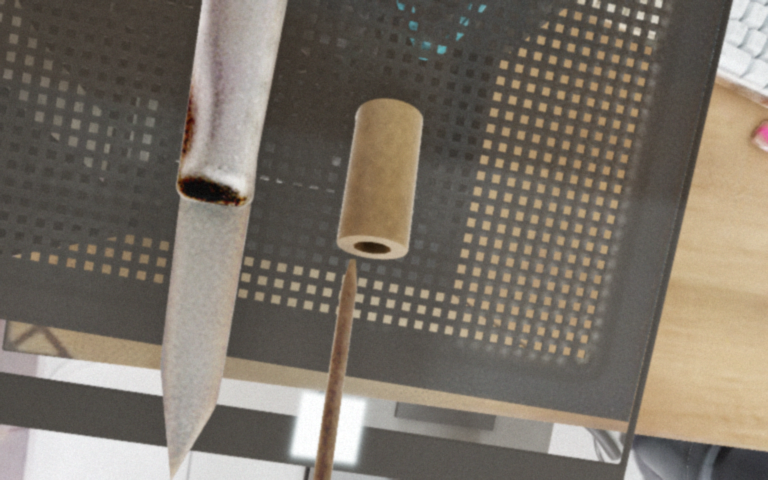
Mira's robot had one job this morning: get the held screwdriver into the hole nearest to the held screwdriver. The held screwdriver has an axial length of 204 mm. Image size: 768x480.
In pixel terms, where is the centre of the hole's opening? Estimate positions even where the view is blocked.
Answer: (372, 248)

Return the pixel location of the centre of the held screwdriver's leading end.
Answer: (353, 260)

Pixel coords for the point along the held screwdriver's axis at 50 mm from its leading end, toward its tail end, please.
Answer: (324, 454)

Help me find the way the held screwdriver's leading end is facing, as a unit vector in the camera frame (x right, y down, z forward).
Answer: [0.11, -0.89, 0.44]

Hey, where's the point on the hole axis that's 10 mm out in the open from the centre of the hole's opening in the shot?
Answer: (367, 284)

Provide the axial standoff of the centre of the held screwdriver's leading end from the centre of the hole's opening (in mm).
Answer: 2.1 mm

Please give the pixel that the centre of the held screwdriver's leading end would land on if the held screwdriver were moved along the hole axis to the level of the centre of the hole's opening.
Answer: (354, 252)

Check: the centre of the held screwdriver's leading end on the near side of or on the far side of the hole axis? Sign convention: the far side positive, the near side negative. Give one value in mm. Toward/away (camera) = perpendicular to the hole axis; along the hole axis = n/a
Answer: 6.5

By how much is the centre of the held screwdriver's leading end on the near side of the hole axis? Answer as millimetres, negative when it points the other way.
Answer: -6.5

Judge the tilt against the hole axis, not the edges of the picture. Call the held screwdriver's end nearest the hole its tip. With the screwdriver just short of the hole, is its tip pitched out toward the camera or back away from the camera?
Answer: Back away from the camera

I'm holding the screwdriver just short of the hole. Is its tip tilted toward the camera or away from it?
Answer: Away from the camera.
